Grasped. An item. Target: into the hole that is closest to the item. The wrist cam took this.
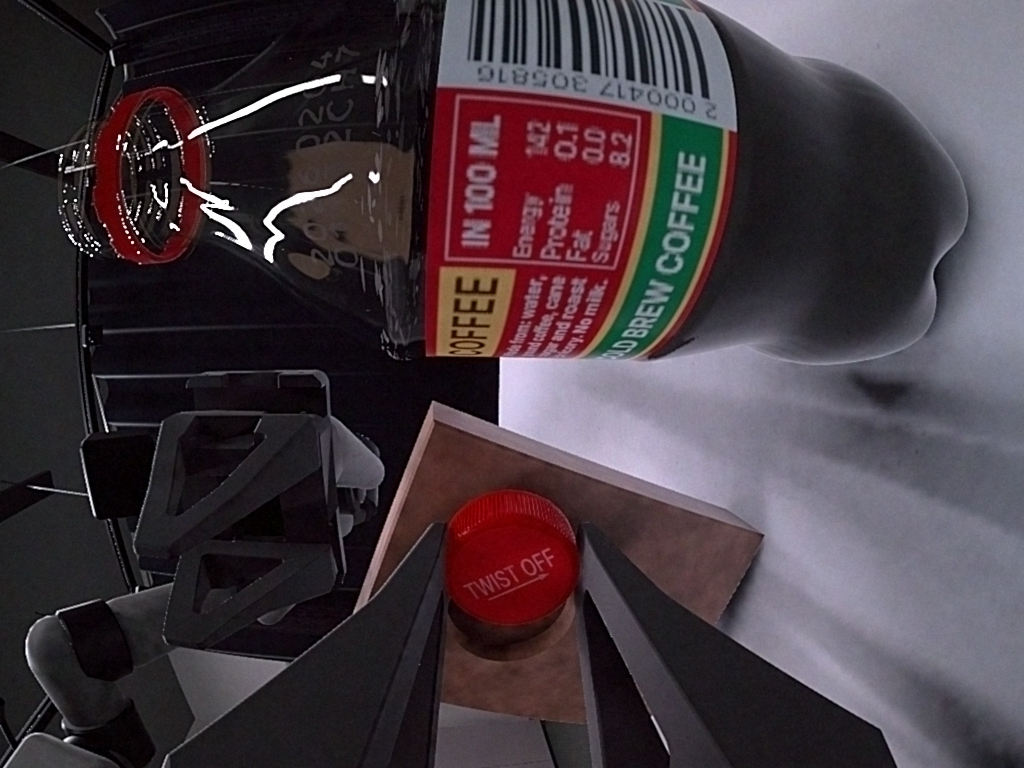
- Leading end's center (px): x=509, y=546
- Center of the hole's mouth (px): x=512, y=614
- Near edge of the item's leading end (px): x=492, y=491
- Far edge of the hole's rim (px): x=528, y=658
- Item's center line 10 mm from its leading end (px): x=510, y=570
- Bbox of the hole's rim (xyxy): [447, 558, 576, 661]
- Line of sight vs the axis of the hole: 37 degrees
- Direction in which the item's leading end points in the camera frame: [-0.04, -0.21, 0.98]
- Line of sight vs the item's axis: 32 degrees
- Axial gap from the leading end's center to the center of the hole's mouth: 4.7 mm
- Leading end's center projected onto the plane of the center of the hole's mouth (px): x=506, y=537
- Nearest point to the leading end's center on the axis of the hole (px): x=515, y=624
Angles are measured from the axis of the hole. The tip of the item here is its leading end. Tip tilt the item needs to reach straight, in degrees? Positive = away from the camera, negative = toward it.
+2°
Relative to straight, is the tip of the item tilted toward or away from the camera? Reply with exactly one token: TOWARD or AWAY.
TOWARD
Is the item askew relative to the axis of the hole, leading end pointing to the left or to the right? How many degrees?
8 degrees right
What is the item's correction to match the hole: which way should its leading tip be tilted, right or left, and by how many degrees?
Left, 8 degrees
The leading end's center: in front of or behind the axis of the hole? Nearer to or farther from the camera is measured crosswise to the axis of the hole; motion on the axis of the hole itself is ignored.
In front
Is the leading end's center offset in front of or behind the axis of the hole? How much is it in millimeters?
22.9 mm in front
